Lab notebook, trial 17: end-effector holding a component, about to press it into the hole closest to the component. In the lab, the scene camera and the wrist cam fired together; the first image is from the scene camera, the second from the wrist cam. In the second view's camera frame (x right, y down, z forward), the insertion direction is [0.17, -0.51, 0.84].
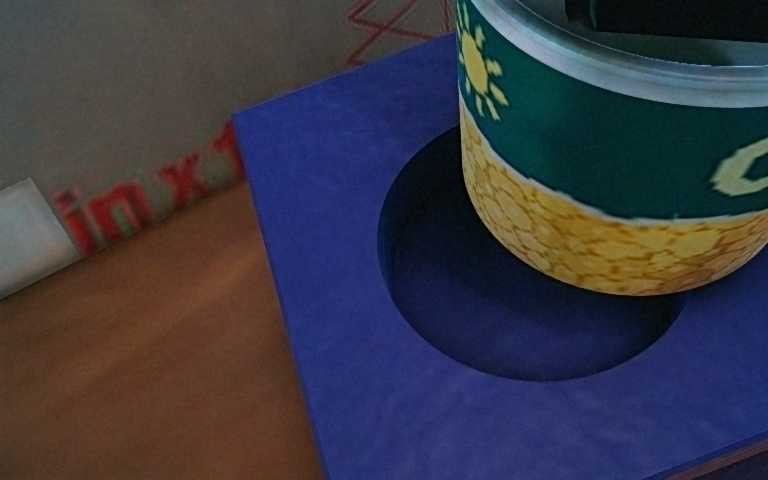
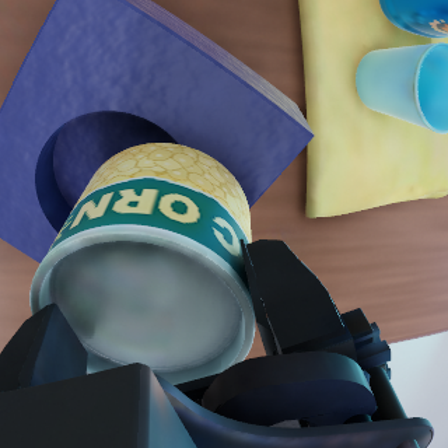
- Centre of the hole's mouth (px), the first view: (529, 228)
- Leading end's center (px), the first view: (616, 157)
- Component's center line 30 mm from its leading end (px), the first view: (650, 50)
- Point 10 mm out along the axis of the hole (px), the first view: (531, 202)
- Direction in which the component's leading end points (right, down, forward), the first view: [0.15, 0.48, 0.87]
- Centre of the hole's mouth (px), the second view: (113, 192)
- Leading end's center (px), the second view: (165, 220)
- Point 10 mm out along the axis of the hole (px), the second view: (107, 204)
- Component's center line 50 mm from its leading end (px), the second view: (143, 309)
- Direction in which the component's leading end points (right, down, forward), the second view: [0.16, -0.54, 0.83]
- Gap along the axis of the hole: 5.8 mm
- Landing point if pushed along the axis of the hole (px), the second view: (167, 213)
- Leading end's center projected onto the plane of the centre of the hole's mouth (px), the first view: (612, 173)

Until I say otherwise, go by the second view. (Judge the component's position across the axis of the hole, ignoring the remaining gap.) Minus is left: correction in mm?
-22.8 mm

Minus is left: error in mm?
22.8 mm

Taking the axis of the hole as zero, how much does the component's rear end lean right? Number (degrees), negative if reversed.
1

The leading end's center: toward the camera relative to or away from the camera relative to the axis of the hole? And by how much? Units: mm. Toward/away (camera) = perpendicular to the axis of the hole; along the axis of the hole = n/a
0.0 mm

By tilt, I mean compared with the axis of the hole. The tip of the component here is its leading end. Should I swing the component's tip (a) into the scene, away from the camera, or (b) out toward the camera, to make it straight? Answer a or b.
a

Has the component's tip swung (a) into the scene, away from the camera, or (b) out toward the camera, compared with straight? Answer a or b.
b

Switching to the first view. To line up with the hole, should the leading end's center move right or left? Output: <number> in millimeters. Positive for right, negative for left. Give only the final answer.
-14.9
